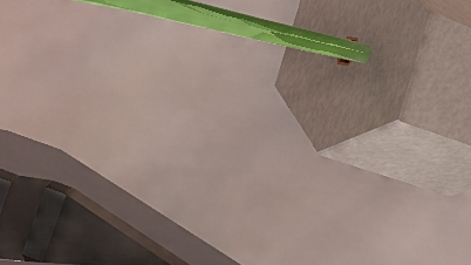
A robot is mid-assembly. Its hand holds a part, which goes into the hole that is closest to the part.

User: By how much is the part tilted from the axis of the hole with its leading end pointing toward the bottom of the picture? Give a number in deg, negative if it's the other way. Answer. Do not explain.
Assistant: -4
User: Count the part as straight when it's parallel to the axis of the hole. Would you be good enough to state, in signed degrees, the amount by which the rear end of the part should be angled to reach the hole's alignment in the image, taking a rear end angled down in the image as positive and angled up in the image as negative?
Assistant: -4°
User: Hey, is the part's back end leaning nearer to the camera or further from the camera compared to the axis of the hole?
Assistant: nearer
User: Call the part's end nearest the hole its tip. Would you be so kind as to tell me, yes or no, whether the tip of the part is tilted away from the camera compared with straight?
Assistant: Yes
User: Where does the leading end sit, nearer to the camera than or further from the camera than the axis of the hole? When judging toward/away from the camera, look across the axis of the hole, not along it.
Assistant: nearer
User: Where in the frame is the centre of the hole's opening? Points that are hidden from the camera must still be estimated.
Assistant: (347, 51)
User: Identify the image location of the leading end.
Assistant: (366, 54)
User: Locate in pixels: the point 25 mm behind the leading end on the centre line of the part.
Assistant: (276, 31)
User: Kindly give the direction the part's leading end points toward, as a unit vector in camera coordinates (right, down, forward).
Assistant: [0.77, 0.20, 0.61]
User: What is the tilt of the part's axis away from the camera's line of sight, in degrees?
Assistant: 37
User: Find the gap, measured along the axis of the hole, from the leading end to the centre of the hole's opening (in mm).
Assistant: 1.8
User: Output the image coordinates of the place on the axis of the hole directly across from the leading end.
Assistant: (340, 48)
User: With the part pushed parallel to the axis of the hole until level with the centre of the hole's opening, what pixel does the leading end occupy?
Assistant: (373, 56)
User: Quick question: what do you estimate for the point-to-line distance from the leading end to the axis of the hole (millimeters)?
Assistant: 6.6
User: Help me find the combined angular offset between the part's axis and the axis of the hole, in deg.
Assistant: 11
